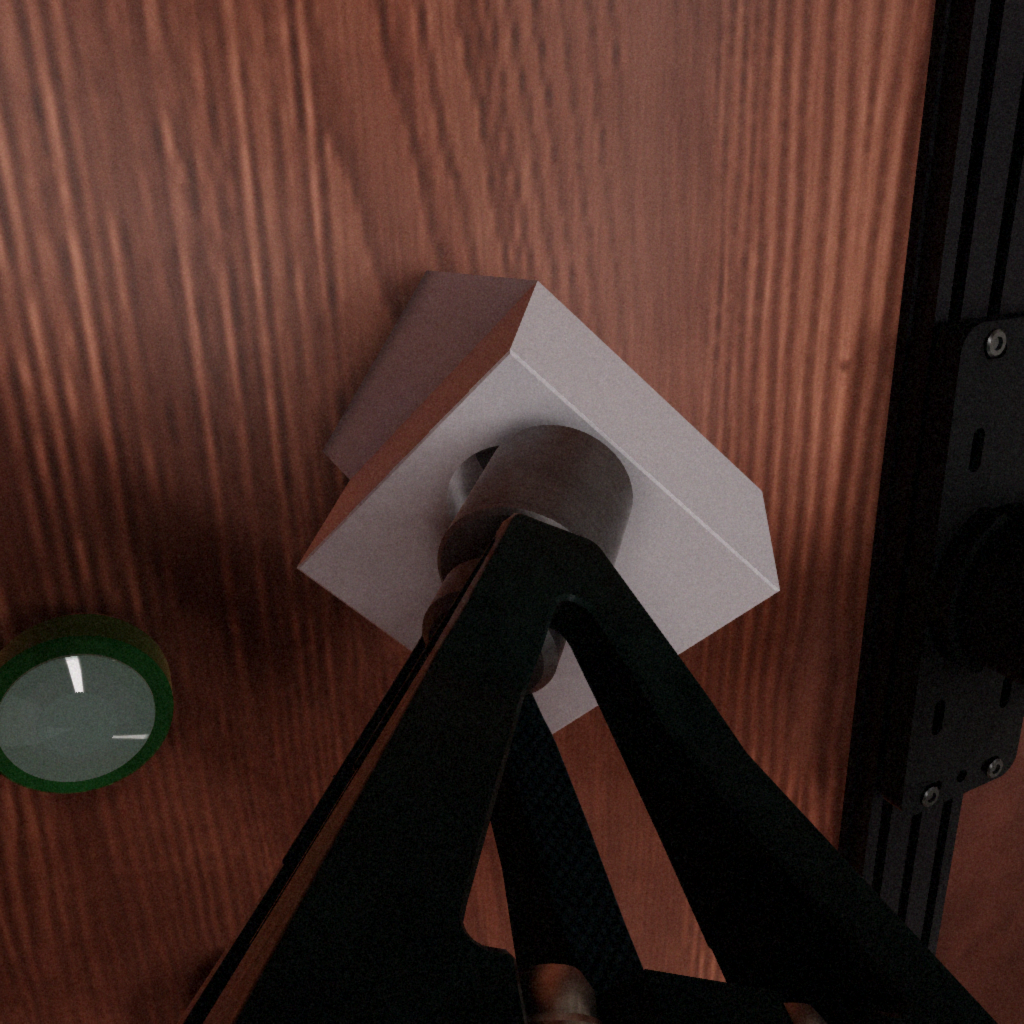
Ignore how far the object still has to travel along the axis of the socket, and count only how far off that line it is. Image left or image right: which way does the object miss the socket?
Image right
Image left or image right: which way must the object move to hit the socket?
Image left
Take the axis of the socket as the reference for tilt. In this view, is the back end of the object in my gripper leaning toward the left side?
Yes
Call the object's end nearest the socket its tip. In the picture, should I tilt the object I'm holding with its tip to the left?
Yes
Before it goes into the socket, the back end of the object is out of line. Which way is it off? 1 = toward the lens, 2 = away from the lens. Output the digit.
2
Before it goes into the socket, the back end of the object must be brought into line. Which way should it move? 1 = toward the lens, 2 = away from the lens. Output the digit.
1
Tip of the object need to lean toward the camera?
No
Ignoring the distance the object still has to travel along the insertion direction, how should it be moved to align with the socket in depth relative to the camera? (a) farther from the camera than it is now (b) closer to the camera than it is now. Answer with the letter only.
a
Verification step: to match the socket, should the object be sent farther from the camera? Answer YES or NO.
YES
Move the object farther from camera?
Yes
